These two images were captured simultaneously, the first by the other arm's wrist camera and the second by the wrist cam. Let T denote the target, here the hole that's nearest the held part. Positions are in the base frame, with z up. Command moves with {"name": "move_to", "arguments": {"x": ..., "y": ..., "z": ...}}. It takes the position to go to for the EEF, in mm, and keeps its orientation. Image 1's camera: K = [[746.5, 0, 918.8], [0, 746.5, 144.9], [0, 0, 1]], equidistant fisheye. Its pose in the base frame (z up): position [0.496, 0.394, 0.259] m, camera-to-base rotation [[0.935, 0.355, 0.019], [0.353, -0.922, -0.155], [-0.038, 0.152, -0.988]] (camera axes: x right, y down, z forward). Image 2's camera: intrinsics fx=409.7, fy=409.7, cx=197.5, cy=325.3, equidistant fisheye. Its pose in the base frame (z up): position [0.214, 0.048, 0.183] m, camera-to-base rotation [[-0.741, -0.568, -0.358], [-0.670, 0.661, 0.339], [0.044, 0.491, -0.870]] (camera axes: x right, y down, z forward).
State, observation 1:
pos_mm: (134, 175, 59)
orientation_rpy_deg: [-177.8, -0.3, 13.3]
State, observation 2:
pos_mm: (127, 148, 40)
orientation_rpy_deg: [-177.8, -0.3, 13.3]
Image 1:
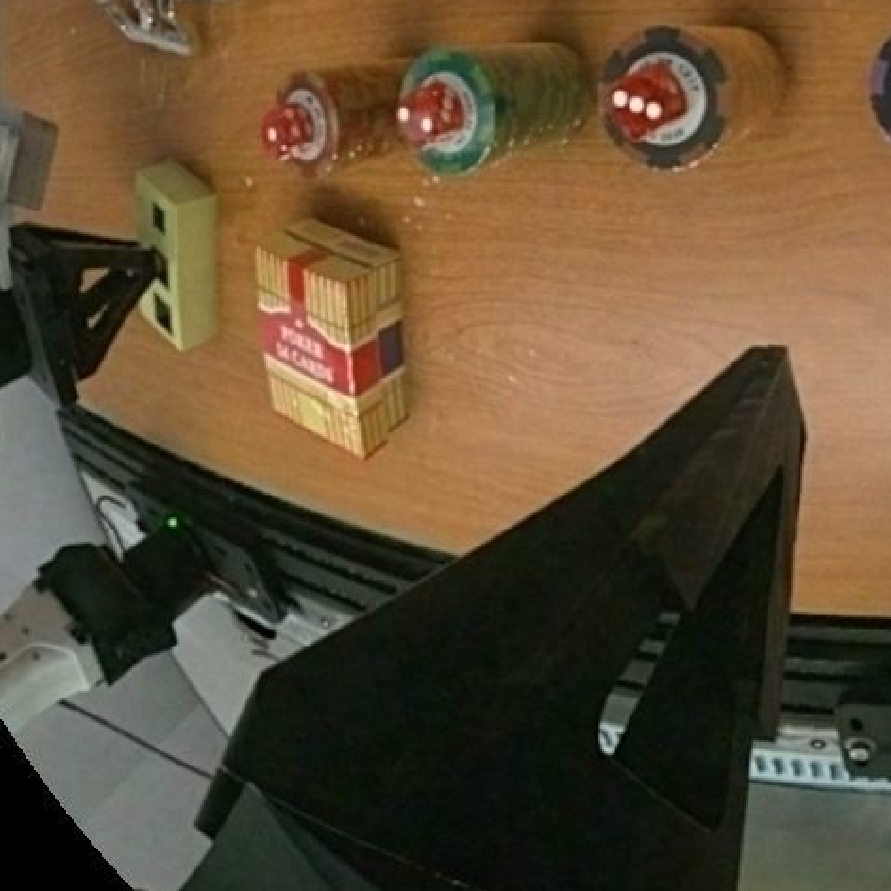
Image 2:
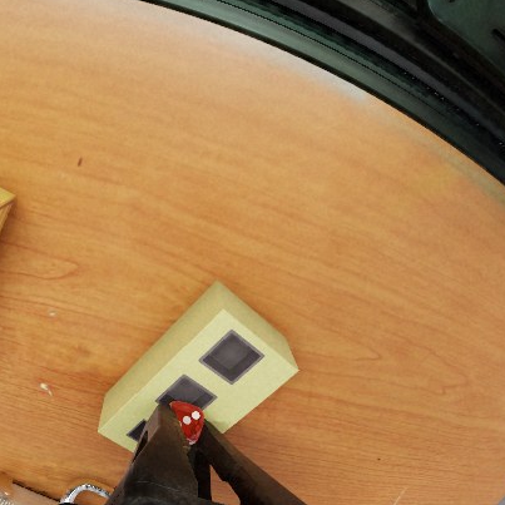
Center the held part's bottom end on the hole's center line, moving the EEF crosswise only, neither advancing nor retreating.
{"name": "move_to", "arguments": {"x": 127, "y": 148, "z": 40}}

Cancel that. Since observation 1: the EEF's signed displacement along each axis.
(-7, -27, -19)

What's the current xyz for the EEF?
(127, 148, 40)

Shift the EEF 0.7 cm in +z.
{"name": "move_to", "arguments": {"x": 127, "y": 148, "z": 47}}
